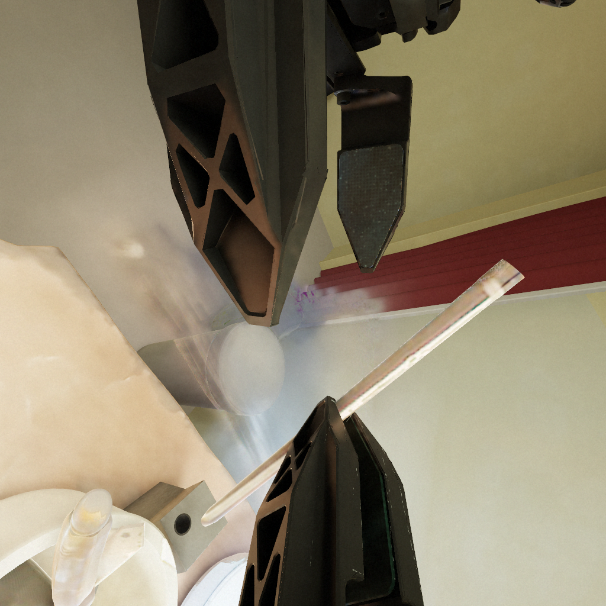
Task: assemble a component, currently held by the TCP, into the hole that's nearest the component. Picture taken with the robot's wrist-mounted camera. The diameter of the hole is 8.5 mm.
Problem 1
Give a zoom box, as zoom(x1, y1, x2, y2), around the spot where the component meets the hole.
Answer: zoom(130, 450, 270, 590)
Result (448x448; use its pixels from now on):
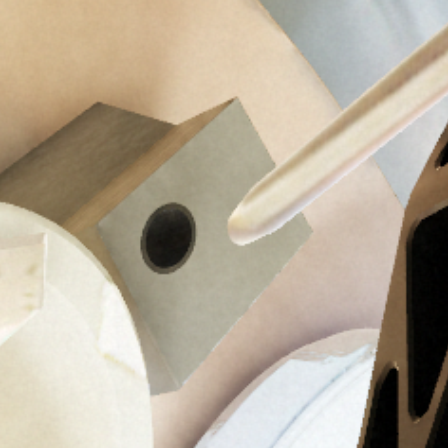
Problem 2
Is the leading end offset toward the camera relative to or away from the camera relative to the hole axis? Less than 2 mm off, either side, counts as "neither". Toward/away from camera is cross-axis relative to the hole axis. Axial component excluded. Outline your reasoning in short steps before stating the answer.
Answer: Leading end at (241, 226), hole at (169, 237)
Gap along the axis ≈ 31.9 mm
Pushed straight in, it lands at (141, 262)
Its miss has a component of 30.7 px toward the camera
Scale that way ≈ 5.89 px/mm
Offset = 30.7 / 5.89 = 5.2 mm
Answer: Toward
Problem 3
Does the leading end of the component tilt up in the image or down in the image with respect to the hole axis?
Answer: Down
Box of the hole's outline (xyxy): [145, 208, 191, 268]
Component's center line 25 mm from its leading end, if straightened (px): (336, 193)
